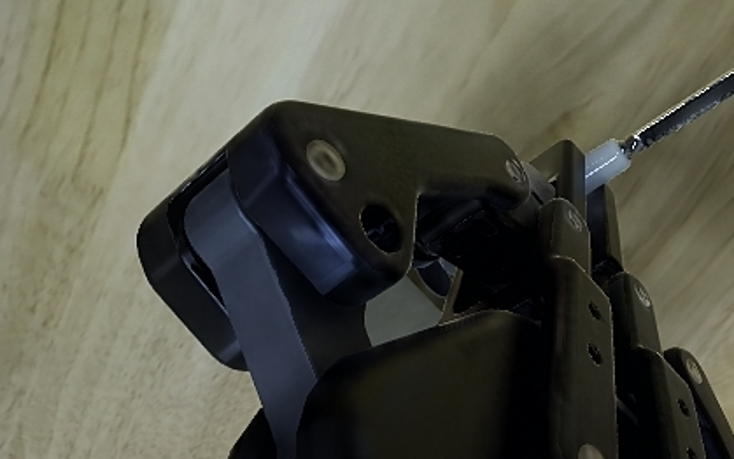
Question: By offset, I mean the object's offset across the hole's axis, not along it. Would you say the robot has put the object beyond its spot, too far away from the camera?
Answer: Yes

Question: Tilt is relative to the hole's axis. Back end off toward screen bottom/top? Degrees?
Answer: Toward screen bottom, 5°
